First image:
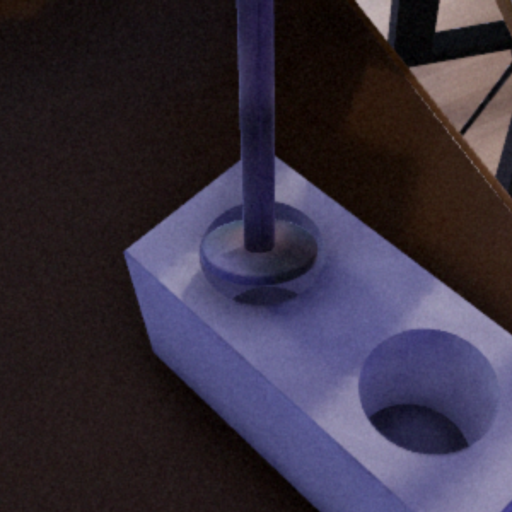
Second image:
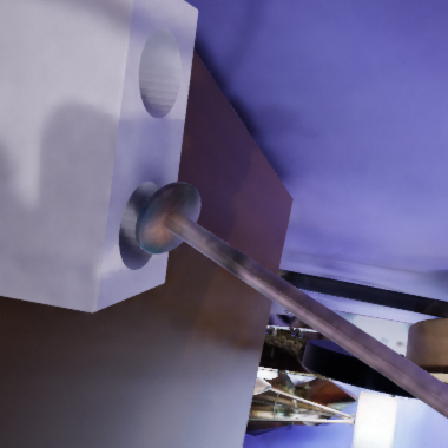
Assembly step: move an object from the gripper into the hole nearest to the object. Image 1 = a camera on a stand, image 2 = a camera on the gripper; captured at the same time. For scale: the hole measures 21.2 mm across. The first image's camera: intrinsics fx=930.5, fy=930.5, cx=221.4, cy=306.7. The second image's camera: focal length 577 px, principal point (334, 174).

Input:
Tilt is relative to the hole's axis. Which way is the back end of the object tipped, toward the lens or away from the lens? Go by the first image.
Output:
Away from the lens
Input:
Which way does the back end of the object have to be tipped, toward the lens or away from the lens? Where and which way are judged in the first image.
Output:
Toward the lens
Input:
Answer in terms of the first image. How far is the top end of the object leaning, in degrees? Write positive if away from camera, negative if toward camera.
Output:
+25°
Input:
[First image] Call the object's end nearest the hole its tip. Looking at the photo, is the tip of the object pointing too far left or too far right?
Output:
It's pointing too far left.
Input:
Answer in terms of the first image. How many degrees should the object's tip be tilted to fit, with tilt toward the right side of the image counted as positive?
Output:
3°
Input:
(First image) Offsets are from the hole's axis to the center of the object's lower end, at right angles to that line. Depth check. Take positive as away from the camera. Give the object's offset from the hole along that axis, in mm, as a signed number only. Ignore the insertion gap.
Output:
-3.8
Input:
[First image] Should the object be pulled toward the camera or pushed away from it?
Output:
pushed
